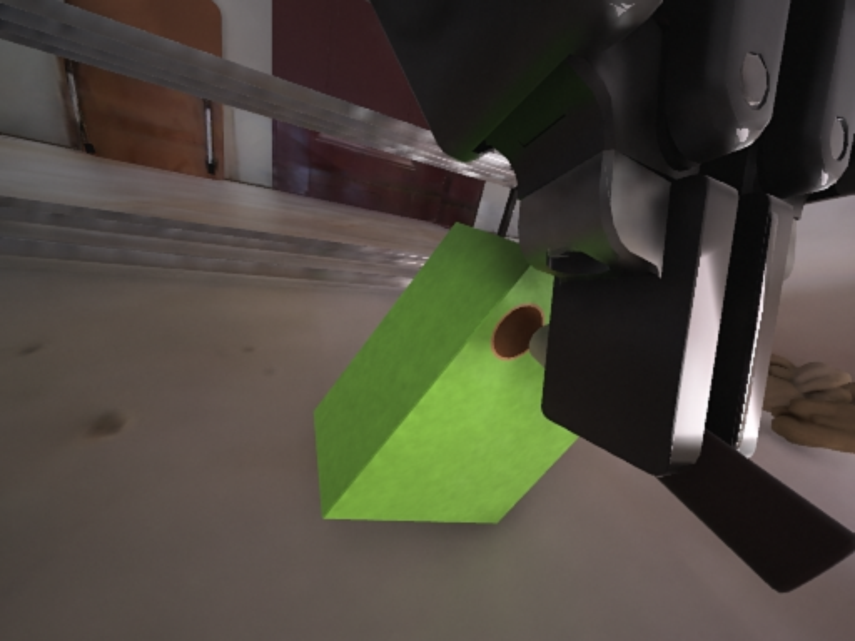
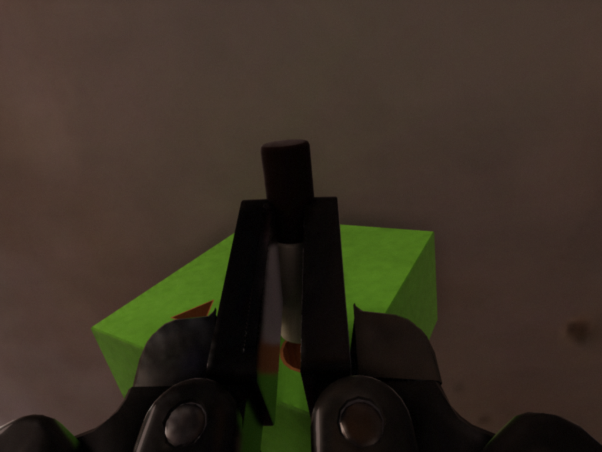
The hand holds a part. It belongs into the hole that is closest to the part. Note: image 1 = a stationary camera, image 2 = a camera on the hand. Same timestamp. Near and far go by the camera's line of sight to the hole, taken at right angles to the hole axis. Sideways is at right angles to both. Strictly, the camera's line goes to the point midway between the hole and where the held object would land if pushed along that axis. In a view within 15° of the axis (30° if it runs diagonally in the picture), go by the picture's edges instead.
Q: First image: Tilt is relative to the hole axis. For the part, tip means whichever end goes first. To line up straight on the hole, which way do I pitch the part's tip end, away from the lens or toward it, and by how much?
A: Toward the lens, 5.2°
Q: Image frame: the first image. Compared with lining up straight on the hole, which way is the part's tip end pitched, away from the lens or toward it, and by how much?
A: Away from the lens, 5.2°
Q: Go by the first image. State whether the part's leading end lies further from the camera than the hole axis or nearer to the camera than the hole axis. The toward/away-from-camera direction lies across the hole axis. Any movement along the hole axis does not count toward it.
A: further
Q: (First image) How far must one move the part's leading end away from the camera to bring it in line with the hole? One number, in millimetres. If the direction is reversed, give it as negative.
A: -1.0
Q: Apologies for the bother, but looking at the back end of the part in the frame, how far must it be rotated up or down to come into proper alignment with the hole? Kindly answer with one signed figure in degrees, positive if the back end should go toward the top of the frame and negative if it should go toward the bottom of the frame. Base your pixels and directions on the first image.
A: +5.1°
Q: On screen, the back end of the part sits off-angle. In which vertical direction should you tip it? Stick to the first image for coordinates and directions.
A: Up
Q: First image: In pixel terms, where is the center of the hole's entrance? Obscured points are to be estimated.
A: (518, 333)
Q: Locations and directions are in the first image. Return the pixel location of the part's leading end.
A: (546, 340)
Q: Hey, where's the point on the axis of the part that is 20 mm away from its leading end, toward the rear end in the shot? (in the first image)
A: (616, 400)
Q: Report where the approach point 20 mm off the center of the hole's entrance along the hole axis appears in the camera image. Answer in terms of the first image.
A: (584, 381)
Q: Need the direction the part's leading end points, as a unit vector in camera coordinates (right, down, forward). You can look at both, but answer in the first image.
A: [-0.27, -0.48, 0.84]
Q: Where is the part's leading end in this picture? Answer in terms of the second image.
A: (300, 331)
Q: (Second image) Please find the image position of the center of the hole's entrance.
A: (313, 347)
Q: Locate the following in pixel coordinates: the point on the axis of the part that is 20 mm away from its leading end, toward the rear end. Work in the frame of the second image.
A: (295, 255)
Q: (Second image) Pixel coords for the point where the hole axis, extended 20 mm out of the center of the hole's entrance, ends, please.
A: (299, 279)
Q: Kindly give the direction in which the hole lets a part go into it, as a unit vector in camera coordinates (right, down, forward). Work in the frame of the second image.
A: [0.17, 0.91, 0.38]
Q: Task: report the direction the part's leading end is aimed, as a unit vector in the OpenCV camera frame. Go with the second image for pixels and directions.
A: [0.05, 0.93, 0.36]
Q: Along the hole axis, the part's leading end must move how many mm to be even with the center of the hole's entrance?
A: 6.8 mm
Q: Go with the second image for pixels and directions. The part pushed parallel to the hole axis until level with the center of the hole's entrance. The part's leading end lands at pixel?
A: (304, 353)
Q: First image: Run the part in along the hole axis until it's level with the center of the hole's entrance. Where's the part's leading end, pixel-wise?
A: (526, 326)
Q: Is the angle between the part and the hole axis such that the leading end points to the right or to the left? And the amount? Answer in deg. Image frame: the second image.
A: left, 7.2°
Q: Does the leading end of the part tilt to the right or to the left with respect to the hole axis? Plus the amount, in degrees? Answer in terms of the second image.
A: left, 7.2°
